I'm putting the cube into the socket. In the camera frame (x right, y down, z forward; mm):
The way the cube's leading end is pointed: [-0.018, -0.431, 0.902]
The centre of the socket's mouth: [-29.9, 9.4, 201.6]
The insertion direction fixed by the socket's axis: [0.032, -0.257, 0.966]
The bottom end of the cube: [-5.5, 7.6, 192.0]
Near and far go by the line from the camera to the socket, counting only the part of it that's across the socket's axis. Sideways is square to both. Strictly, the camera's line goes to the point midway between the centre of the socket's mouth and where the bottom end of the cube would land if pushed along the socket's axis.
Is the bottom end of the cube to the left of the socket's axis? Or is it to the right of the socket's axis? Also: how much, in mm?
21.3 mm right
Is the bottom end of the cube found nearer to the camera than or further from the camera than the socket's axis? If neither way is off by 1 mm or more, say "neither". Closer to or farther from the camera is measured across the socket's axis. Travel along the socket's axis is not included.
nearer
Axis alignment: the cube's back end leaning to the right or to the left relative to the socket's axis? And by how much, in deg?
7 degrees right
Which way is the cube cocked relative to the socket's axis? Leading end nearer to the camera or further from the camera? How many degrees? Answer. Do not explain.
9 degrees nearer
